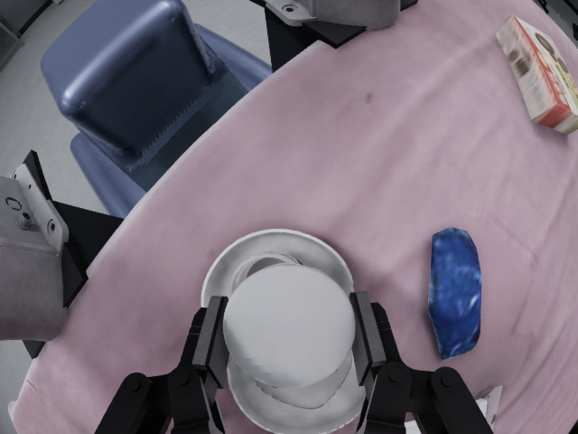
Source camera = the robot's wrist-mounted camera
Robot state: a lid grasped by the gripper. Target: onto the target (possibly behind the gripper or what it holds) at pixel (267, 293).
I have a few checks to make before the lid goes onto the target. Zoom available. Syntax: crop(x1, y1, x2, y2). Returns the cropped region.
crop(180, 160, 420, 400)
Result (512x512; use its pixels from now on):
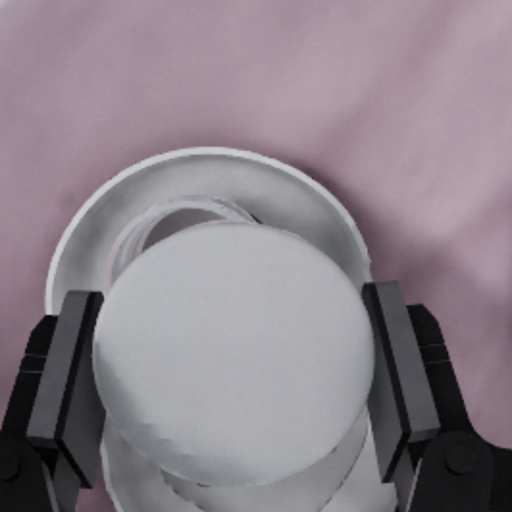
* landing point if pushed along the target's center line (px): (236, 320)
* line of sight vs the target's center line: 11 deg

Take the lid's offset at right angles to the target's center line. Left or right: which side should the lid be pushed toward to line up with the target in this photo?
left

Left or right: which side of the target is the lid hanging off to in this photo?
right

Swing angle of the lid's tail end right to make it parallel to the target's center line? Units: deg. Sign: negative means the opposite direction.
0

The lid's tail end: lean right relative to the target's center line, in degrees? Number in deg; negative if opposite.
0
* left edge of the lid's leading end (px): (112, 337)
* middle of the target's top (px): (187, 285)

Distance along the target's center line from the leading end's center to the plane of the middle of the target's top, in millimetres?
Can't tell exactly from nearly end-on: probably 15 to 31 mm. A side view would help.
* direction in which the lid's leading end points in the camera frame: [0.02, 0.14, 0.99]

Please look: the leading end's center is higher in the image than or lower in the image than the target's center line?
lower

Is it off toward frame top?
No
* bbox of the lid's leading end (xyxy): [112, 220, 356, 450]
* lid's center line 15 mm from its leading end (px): (233, 360)

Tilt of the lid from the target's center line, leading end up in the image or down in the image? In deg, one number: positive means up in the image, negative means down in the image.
0

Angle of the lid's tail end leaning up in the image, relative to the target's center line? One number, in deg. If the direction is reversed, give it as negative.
0
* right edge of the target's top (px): (275, 286)
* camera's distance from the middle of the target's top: 14.8 cm
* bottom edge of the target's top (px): (188, 368)
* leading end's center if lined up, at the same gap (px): (177, 301)
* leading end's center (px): (234, 341)
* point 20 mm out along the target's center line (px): (178, 298)
